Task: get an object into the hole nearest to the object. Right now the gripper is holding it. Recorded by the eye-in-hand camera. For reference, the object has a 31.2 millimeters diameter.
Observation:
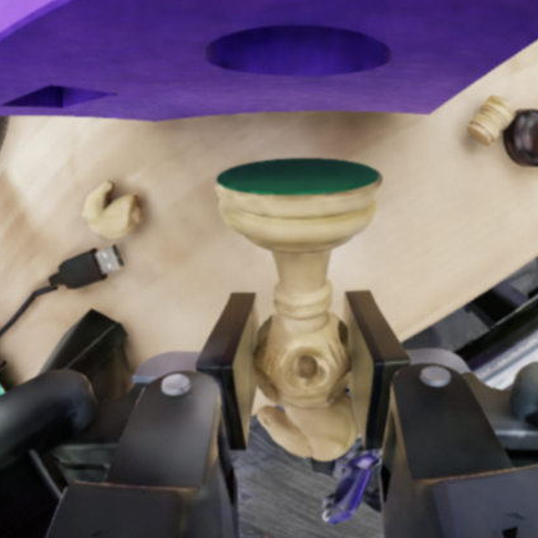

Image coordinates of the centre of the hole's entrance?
x=297, y=56
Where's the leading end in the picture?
x=298, y=170
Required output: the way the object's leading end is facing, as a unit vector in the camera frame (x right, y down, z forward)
[0.00, -0.91, -0.42]
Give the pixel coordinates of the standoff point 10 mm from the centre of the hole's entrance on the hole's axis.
x=296, y=111
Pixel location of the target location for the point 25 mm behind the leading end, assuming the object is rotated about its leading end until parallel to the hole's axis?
x=298, y=296
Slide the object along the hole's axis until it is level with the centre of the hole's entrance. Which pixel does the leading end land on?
x=299, y=63
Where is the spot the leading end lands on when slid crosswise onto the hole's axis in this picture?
x=295, y=172
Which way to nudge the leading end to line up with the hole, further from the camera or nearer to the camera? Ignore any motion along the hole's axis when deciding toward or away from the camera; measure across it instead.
nearer
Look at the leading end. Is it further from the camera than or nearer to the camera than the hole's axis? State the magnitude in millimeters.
4.9 mm further
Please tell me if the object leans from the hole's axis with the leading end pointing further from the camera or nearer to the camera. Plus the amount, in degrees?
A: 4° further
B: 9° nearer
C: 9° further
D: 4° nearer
B
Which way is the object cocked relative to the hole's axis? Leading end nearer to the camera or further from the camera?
nearer
